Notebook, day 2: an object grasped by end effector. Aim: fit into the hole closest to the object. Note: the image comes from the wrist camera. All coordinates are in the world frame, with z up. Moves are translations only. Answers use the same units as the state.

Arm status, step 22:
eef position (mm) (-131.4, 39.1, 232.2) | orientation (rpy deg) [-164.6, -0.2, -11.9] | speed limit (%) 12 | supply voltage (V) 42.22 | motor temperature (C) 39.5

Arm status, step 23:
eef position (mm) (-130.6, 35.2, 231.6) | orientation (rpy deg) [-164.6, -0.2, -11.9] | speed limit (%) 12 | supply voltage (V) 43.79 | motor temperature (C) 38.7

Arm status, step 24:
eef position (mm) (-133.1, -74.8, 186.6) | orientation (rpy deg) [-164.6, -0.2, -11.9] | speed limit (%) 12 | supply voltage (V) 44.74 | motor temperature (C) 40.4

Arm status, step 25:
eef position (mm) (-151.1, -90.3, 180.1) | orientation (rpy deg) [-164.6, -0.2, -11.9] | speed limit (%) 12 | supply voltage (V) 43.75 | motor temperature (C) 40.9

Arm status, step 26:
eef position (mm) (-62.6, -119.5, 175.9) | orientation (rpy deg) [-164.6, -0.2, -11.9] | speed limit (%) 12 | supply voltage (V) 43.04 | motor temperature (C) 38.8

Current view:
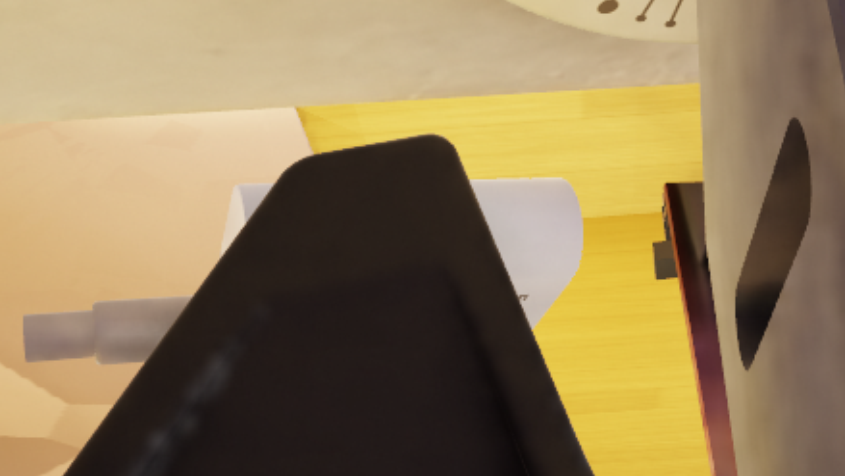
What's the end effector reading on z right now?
175.9 mm
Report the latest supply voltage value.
43.04 V
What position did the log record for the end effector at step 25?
(-151.1, -90.3, 180.1)
